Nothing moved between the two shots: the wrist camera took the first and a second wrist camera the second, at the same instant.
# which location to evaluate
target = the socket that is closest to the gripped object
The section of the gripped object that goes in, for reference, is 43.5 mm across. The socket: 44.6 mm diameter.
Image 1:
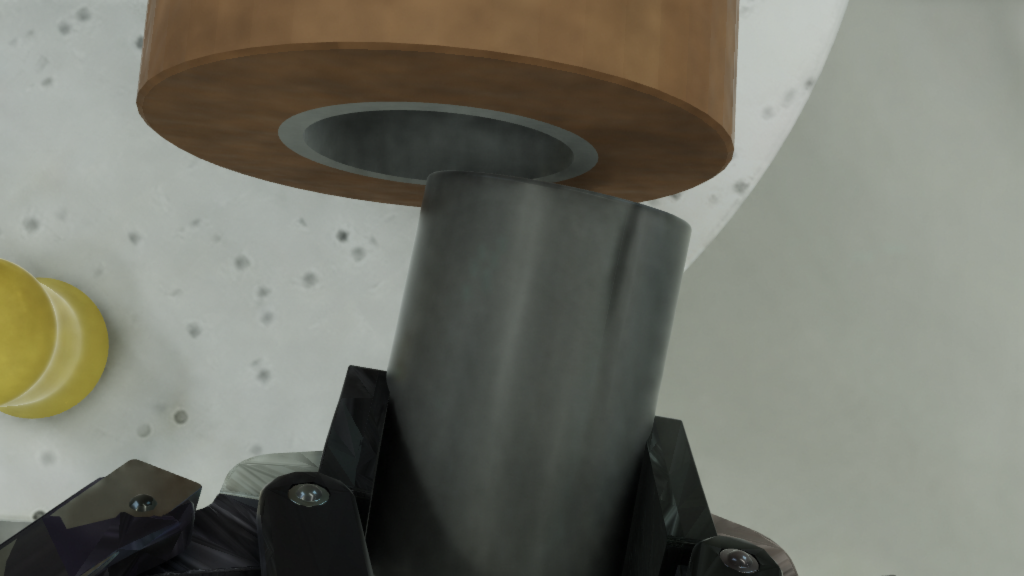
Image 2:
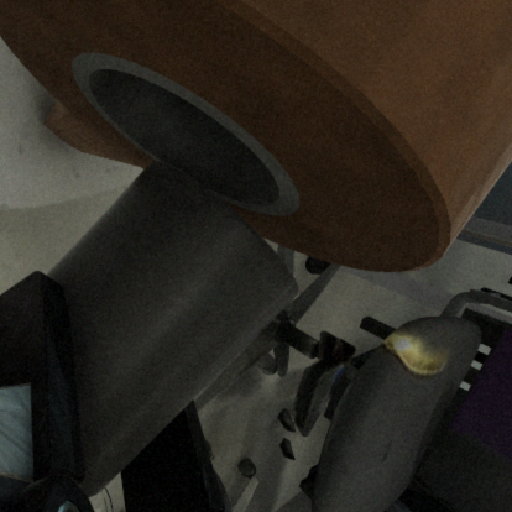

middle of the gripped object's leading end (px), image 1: [559, 201]
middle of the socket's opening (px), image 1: [439, 150]
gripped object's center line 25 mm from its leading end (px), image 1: [529, 352]
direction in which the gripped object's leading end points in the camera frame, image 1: [0.20, -0.98, 0.03]
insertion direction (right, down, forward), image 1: [0.06, -0.99, 0.14]
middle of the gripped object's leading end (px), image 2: [221, 227]
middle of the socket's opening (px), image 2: [179, 144]
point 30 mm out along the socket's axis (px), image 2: [99, 267]
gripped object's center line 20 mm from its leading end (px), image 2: [160, 290]
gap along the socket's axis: 7.7 mm
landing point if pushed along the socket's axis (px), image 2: [240, 198]
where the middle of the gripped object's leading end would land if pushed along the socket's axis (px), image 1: [562, 154]
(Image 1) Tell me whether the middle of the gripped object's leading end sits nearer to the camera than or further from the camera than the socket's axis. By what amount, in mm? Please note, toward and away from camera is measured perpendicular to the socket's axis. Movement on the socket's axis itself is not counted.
2.8 mm nearer
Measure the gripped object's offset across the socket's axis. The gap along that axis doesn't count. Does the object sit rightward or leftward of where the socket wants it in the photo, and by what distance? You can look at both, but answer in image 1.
Rightward, 20.2 mm
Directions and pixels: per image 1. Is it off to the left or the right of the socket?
right
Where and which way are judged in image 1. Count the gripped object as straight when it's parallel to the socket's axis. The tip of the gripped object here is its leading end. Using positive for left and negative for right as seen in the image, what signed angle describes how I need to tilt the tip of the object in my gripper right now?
8°
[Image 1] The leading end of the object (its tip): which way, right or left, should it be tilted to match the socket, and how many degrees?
Left, 8°
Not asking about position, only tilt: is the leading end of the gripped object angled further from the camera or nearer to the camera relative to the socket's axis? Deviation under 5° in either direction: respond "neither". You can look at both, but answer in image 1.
nearer
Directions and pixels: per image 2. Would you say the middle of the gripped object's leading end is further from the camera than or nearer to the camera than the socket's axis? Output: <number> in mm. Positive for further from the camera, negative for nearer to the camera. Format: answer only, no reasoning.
+10.9
